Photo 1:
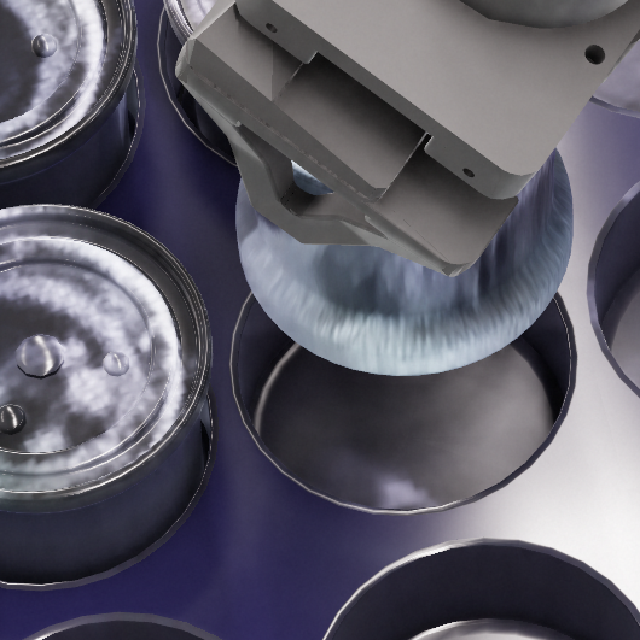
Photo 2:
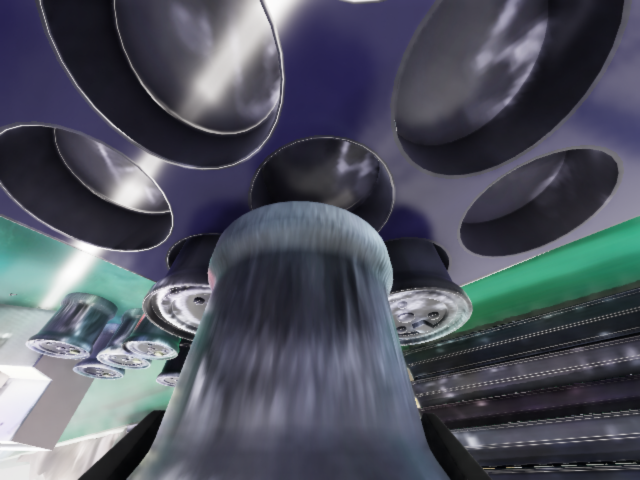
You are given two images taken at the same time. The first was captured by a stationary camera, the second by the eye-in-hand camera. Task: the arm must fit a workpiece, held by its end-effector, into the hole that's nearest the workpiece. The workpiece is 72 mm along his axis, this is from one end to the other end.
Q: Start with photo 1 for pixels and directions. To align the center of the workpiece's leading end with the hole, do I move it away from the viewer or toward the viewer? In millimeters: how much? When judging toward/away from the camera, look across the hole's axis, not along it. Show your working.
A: Photo 1: leading end at [405, 234], hole at [405, 360]
Photo 2: leading end at [303, 267], hole at [321, 207]
Let g be the gap along the axis, d the offset away from photo 1's camera, and s the offset to the right in photo 1
s ≈ 1.4 mm
In photo 1 it looks 26.7 mm out along the axis: 0.5 g + 0.86 d = 26.7
In photo 2 it looks -8.7 mm across the axis (right is positive): -0.87 d - 0.49 s = -8.7
Solving: g = 37.6 mm, d = 9.2 mm
Final answer: toward, 9.2 mm
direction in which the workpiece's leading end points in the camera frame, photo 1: [-0.03, 0.50, 0.86]
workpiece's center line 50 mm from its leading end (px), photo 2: [296, 408]
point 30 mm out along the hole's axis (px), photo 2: [322, 249]
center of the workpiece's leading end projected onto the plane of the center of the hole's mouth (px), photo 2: [305, 212]
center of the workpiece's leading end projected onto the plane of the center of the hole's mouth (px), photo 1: [409, 324]
